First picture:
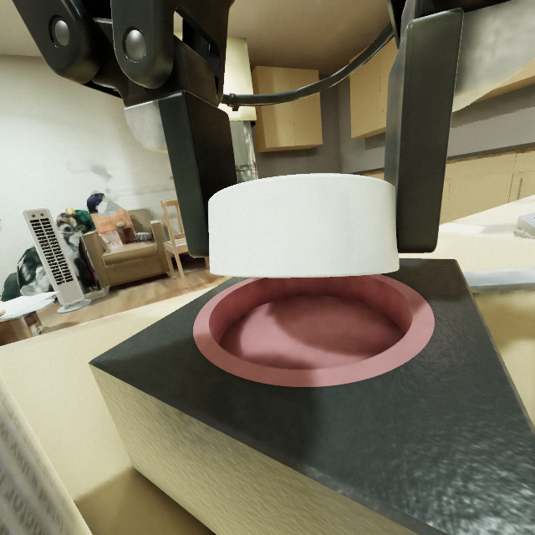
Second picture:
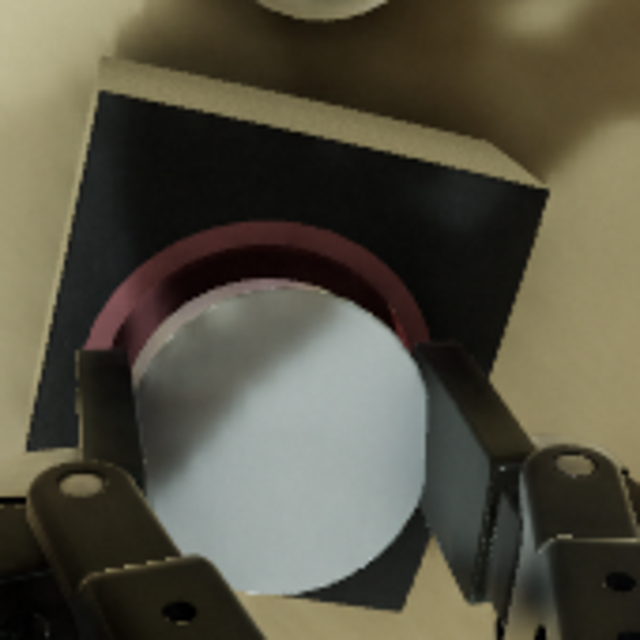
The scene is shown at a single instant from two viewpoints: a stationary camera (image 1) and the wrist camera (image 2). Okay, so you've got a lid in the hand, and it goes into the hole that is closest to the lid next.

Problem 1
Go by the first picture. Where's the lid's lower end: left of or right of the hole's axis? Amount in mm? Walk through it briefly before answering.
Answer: Leading end at [299, 269], hole at [303, 302]
Gap along the axis ≈ 9.3 mm
Pushed straight in, it lands at [302, 302]
Its miss has a component of 0.8 px left
Scale that way ≈ 3.79 px/mm
Offset = 0.8 / 3.79 = 0.2 mm
Final answer: 0.2 mm left
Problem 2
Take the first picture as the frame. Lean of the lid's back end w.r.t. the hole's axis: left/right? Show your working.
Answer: Leading end at [299, 269]
10 mm back along its center line: [298, 230]
If it were straight, that would be at [295, 230]
The difference has a component of 3.0 px right
At about 4.1 px/mm, that's 3.0 / 4.1 = 0.7 mm
Its back end leans asin(0.7 / 10) = 4° that way, so its leading end points left
Final answer: right
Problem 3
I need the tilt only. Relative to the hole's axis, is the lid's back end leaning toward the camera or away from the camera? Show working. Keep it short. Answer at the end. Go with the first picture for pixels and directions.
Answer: If it were straight, the lid would be seen about 71° from end-on
It's seen about 87° from end-on
Its back end leans 87 - 71 = 16° away from the camera, so its leading end points toward the camera
Final answer: away
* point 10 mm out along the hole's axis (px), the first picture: [300, 266]
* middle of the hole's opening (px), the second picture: [258, 394]
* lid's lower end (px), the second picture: [265, 423]
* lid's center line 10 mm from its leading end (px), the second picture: [275, 436]
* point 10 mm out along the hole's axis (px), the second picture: [266, 422]
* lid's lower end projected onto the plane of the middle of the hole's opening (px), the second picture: [258, 397]
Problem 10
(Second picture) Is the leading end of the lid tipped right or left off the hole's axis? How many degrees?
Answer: 5° left
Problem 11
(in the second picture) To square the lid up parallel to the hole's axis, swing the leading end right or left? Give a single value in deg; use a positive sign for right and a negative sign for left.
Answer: 5
